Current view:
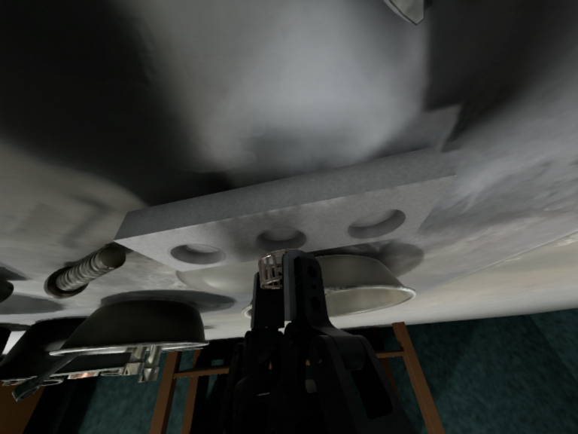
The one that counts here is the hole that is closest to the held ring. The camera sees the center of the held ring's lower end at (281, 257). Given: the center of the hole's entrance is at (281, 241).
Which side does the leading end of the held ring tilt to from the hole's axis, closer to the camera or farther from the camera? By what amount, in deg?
closer, 5 deg
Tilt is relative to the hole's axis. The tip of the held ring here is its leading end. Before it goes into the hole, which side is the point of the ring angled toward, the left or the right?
It's angled toward the left.
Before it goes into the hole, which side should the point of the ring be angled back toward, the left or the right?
It should be angled back toward the right.
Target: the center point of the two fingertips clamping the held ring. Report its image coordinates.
(283, 273)
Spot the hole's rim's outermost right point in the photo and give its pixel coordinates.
(306, 239)
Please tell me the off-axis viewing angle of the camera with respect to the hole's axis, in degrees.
63 deg
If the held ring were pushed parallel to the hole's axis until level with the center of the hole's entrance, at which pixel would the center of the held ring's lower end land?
(280, 242)
